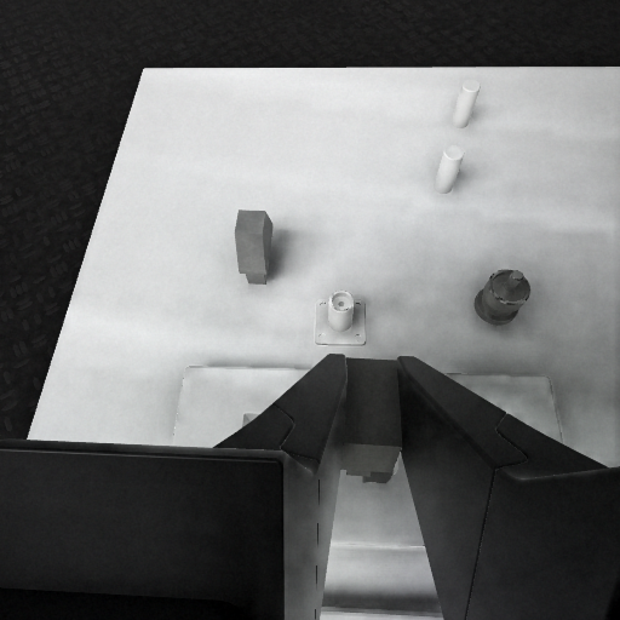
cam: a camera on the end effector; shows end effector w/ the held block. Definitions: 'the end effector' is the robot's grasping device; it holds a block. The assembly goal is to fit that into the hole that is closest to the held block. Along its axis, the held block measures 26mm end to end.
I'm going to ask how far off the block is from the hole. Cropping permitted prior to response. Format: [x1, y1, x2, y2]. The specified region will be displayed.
[270, 360, 440, 530]
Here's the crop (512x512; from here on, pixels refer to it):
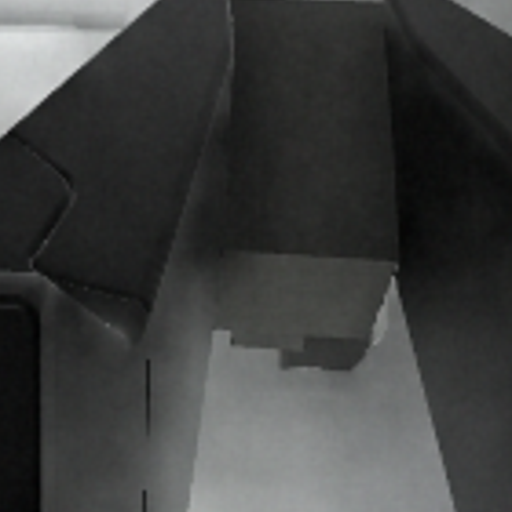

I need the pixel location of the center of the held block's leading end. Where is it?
(279, 255)

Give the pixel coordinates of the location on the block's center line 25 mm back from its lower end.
(306, 126)

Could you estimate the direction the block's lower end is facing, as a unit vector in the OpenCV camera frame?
[0.01, 0.62, 0.79]

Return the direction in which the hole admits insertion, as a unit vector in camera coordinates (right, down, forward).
[0.03, 0.45, 0.89]

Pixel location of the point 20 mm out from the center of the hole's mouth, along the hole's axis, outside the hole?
(356, 227)

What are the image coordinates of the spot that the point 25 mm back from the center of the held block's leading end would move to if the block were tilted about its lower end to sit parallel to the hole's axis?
(303, 190)

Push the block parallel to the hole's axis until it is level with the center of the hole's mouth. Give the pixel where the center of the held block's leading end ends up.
(268, 284)

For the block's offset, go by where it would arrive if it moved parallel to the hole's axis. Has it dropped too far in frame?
Yes

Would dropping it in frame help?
No

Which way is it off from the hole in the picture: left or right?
Left

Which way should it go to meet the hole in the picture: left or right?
Right

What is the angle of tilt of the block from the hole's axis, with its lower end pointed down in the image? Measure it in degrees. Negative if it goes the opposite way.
11

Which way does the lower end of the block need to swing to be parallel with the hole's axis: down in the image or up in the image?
Up
